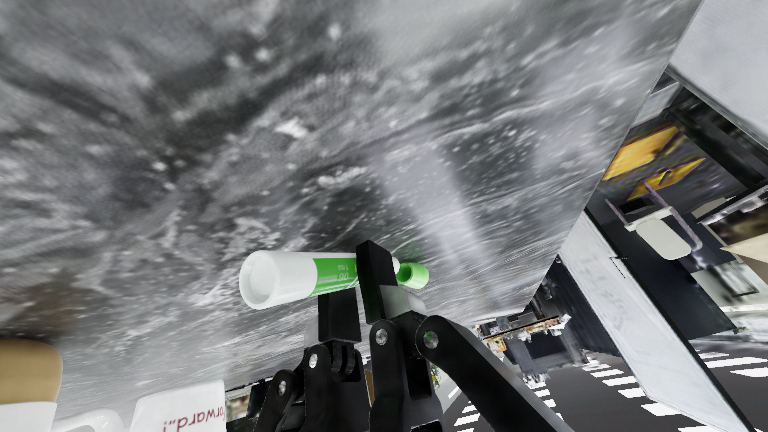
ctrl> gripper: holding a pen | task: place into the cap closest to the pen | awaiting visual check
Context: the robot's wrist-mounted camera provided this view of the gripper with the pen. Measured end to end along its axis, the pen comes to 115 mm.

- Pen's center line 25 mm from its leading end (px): (383, 268)
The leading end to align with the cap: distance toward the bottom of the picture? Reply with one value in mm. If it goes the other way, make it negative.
+3.4
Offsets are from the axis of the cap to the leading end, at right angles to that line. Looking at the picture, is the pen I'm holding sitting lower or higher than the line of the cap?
higher
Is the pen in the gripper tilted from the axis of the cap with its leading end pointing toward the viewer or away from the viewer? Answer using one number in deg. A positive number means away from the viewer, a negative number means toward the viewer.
+10
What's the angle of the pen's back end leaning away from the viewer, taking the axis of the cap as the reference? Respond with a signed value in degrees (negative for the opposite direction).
-10
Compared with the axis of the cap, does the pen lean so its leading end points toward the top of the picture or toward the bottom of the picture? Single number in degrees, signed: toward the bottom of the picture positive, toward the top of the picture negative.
-8
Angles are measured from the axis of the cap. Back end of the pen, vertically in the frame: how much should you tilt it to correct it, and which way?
8°, up
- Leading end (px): (398, 266)
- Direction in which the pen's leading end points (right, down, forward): [0.43, 0.13, 0.89]
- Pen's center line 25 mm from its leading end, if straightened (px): (378, 260)
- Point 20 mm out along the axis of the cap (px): (388, 268)
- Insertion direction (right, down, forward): [0.55, 0.29, 0.79]
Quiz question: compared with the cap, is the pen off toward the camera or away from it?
Away from it
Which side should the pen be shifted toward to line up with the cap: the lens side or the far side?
the lens side
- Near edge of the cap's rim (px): (411, 274)
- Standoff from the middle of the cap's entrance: 1.3 mm
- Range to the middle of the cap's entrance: 18.8 cm
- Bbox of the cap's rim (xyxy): [395, 263, 411, 282]
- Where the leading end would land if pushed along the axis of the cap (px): (399, 266)
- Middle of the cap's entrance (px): (403, 272)
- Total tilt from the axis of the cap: 13°
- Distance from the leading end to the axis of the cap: 5.4 mm
